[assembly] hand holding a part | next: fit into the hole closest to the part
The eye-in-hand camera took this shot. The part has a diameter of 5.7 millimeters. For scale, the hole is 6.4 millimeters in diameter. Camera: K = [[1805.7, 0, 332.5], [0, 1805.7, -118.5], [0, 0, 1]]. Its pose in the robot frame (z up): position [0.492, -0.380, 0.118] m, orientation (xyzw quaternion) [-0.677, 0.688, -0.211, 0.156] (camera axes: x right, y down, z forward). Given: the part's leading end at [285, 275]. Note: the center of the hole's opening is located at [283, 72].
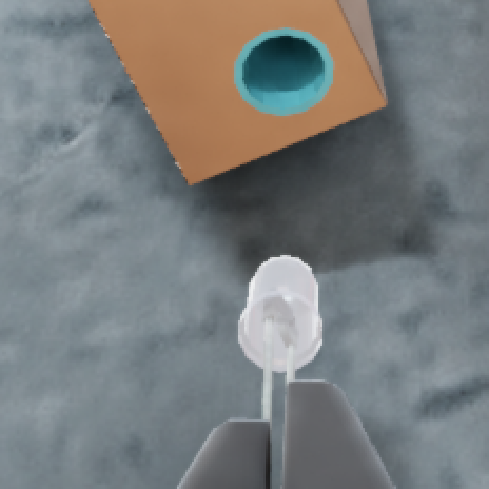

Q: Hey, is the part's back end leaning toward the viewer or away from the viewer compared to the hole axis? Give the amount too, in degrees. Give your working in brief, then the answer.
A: Leading end at [285, 275]
20 mm back along its center line: [273, 427]
If it were straight, that would be at [302, 468]
The difference has a component of 40.9 px toward the viewer
At about 12.91 px/mm, that's 40.9 / 12.91 = 3.2 mm
Its back end leans asin(3.2 / 20) = 9° that way, so its leading end points away from the viewer
Final answer: Toward, 9°
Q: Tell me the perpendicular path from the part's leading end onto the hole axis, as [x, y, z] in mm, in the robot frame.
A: [5.8, -0.3, 7.8]
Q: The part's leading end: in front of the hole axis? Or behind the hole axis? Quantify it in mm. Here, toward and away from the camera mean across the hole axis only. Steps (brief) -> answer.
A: Leading end at [285, 275], hole at [283, 72]
Gap along the axis ≈ 12.4 mm
Pushed straight in, it lands at [277, 181]
Its miss has a component of 107.6 px away from the viewer
Scale that way ≈ 11.21 px/mm
Offset = 107.6 / 11.21 = 9.6 mm
Final answer: Behind, 9.6 mm
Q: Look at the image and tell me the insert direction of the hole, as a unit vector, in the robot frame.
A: [0.80, 0.00, -0.60]
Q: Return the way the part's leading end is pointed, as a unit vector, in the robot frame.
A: [0.70, -0.09, -0.71]
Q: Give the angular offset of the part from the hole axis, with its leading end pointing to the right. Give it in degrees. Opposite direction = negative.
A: 4
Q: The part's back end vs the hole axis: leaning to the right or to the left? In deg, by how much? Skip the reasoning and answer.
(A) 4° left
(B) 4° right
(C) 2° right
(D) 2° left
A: A
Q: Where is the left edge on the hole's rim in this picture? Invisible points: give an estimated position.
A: [242, 76]
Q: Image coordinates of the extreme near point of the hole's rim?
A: [280, 35]
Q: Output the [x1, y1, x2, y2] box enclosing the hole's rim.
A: [242, 35, 325, 108]
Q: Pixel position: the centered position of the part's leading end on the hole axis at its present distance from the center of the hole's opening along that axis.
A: [293, 159]
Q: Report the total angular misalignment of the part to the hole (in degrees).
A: 10°
